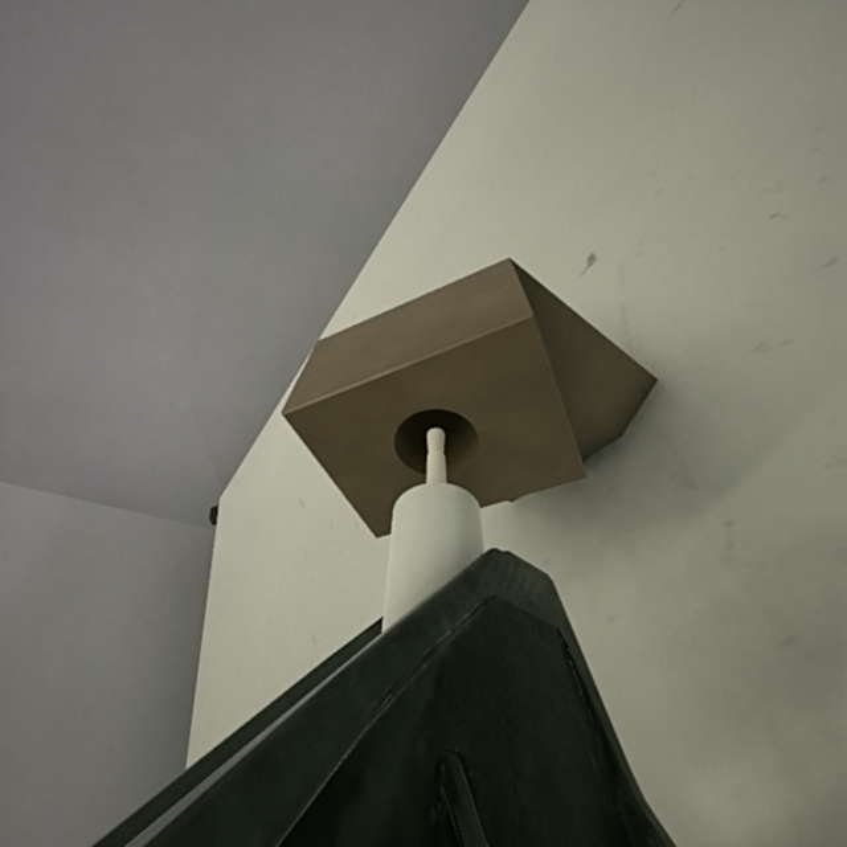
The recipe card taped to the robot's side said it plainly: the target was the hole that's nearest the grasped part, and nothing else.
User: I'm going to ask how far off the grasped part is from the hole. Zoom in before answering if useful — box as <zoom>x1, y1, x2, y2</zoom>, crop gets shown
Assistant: <zoom>310, 300, 650, 640</zoom>
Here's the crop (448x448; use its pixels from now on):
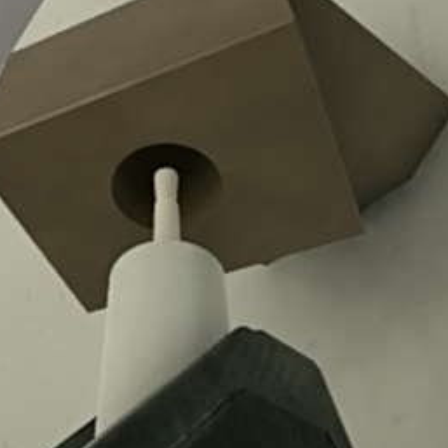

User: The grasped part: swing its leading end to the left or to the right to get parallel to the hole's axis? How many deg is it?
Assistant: 1 deg right

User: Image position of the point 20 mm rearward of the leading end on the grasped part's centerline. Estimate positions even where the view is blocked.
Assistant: [167, 257]

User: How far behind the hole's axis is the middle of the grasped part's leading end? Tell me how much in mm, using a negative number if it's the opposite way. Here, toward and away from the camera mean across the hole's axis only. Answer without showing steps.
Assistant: -5

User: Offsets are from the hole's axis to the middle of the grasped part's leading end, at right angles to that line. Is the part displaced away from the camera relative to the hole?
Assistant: No

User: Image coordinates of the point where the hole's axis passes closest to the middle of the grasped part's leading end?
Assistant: [166, 197]

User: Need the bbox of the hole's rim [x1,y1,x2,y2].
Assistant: [111, 143, 222, 230]

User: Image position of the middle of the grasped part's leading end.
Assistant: [166, 173]

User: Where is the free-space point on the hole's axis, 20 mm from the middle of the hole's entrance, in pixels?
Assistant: [165, 272]

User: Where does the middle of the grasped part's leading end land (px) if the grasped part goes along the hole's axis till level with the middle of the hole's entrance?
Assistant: [166, 166]

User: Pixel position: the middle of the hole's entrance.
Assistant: [166, 189]

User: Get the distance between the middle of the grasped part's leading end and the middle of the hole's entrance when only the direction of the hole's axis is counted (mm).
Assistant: 2
